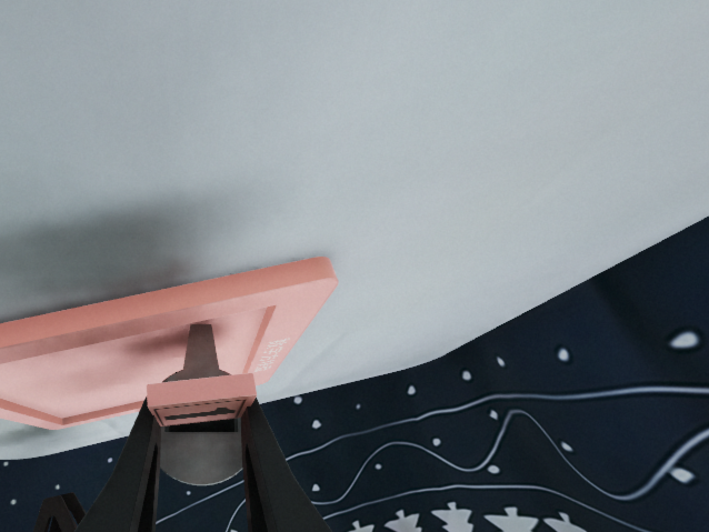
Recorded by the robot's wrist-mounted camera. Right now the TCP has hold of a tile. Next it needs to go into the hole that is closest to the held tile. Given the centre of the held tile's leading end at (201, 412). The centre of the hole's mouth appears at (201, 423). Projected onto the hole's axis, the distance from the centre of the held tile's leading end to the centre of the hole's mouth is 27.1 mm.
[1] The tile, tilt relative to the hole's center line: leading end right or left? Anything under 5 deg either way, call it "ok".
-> ok
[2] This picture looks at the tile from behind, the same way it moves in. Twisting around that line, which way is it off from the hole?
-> Counterclockwise.
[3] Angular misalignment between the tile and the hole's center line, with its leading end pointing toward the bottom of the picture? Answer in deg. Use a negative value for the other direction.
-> 4
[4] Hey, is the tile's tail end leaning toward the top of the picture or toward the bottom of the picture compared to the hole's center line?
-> up
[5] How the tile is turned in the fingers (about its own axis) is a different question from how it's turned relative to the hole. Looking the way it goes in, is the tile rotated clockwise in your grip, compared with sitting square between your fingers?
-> No
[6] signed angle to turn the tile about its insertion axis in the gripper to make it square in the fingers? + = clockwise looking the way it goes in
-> +6°
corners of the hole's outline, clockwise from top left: (165, 414), (237, 413), (238, 432), (164, 432)
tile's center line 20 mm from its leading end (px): (201, 398)
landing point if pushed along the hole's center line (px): (201, 422)
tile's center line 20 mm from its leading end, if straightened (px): (200, 403)
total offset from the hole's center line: 0.5 mm
